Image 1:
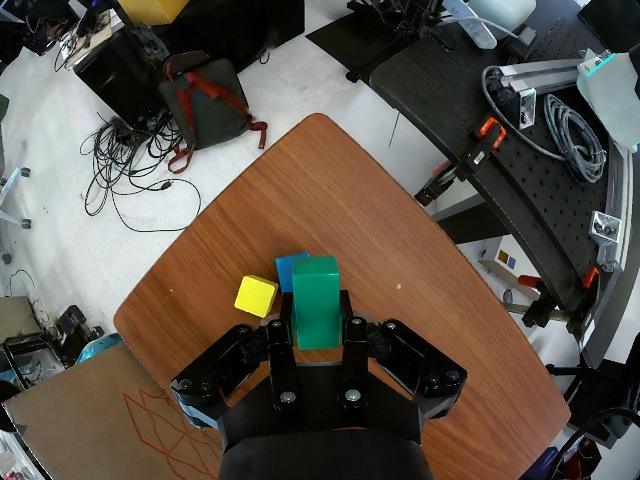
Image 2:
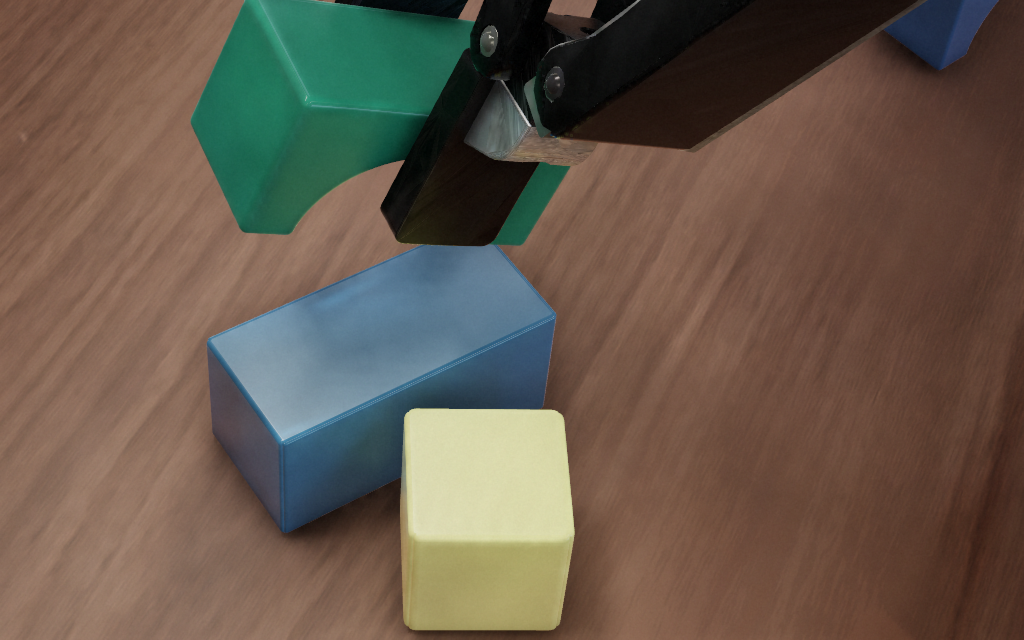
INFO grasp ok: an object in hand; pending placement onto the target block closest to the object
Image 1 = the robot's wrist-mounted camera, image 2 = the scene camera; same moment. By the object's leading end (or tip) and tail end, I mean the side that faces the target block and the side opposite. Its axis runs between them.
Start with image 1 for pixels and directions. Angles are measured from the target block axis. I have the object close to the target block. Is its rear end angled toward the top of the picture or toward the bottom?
Bottom

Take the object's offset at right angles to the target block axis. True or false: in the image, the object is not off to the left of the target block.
True

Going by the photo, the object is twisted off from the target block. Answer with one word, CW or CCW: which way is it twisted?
CW
